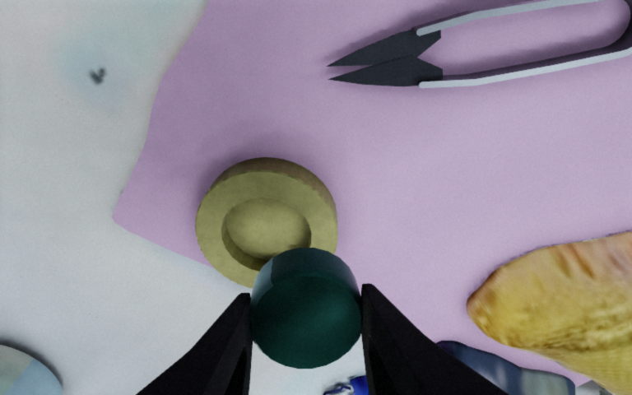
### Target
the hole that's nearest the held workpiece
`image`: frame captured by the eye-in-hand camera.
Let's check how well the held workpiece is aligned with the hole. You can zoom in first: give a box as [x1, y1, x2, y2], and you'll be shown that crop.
[150, 65, 480, 395]
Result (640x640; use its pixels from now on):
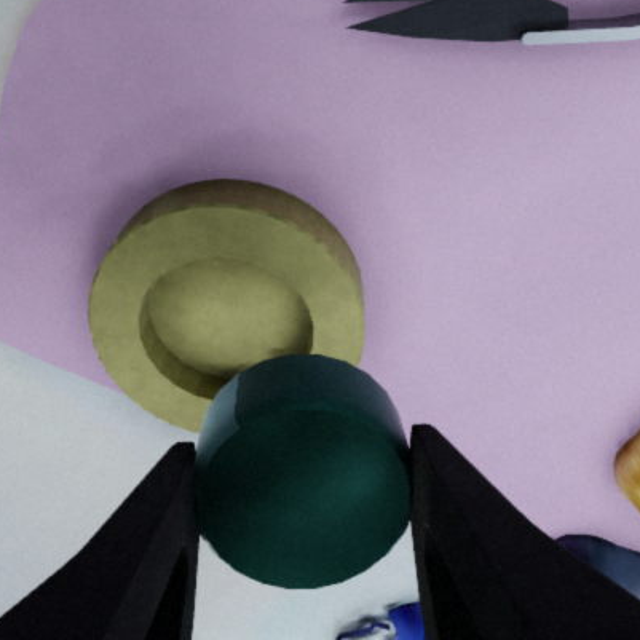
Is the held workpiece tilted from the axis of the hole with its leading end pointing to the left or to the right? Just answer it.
Left
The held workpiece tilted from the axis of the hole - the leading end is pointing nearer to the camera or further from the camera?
Further
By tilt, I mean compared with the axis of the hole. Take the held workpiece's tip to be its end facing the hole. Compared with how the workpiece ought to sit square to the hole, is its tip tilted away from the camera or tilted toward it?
Away from the camera
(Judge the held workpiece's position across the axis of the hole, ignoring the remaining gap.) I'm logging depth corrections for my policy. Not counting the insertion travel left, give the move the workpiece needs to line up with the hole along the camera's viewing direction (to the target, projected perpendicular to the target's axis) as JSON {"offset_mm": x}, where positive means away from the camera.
{"offset_mm": 6}
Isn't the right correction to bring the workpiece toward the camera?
No
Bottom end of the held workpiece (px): (301, 446)
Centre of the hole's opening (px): (225, 332)
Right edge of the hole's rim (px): (312, 347)
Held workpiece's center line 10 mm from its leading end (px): (303, 482)
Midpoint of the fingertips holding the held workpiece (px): (302, 464)
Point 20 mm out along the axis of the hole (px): (210, 390)
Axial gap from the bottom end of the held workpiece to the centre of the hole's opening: 38 mm
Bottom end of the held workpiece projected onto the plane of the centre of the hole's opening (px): (312, 323)
